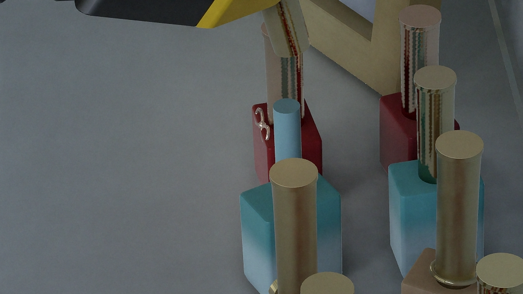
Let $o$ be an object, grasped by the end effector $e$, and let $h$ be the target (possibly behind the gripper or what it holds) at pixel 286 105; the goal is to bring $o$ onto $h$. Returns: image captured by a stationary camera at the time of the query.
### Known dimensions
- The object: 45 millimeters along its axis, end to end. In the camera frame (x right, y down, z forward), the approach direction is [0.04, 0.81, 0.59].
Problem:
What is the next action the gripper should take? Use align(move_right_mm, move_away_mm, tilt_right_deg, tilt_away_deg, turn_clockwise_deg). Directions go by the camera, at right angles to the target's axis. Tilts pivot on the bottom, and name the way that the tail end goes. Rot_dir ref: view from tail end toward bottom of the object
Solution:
align(-2.7, 4.8, 13, 1, 0)
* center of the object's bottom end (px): [292, 46]
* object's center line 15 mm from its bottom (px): [280, 9]
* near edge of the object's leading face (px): [292, 56]
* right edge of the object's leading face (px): [310, 42]
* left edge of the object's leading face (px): [273, 50]
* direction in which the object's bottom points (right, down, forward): [0.26, 0.77, 0.59]
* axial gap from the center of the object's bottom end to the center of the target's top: 27.2 mm
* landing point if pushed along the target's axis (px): [294, 113]
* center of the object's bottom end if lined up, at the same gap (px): [283, 38]
